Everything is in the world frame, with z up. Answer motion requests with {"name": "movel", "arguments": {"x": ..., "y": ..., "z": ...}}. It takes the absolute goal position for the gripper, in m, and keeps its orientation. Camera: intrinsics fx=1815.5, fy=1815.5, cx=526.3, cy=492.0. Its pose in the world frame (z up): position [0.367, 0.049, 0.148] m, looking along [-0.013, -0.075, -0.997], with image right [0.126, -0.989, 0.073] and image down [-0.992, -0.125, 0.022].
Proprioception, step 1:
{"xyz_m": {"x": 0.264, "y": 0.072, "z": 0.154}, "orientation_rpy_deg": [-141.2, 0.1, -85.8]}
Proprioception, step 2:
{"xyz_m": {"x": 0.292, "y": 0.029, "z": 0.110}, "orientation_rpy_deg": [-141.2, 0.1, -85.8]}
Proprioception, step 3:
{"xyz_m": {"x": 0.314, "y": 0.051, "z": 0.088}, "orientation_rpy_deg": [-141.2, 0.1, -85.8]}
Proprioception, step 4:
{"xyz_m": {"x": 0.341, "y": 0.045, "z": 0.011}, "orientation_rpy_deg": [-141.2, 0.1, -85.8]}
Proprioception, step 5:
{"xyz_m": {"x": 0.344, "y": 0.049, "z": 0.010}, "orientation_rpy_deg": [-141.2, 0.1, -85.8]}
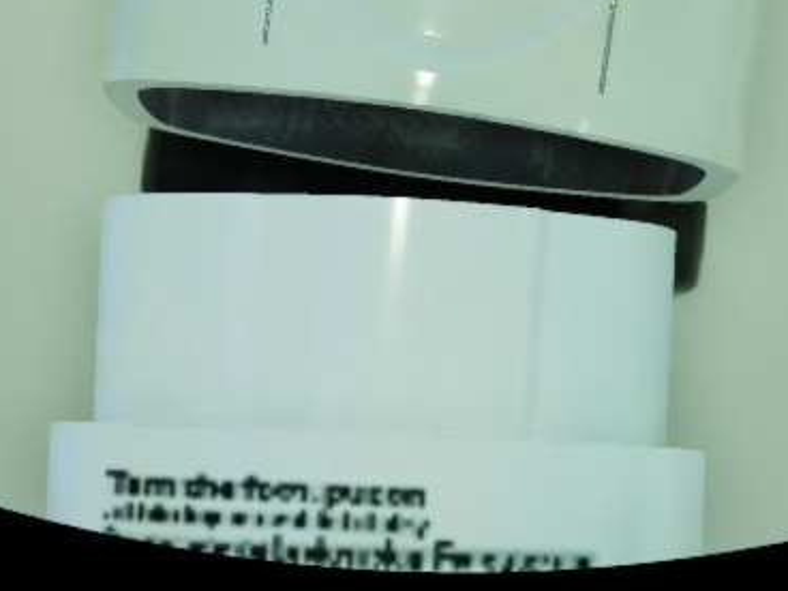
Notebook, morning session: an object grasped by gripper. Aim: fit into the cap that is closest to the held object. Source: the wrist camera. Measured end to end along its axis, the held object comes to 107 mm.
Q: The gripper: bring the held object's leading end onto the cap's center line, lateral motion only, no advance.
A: {"name": "movel", "arguments": {"x": 0.344, "y": 0.047, "z": 0.008}}
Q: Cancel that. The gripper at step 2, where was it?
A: {"x": 0.292, "y": 0.029, "z": 0.110}
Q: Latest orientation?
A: [-141.2, 0.1, -85.8]
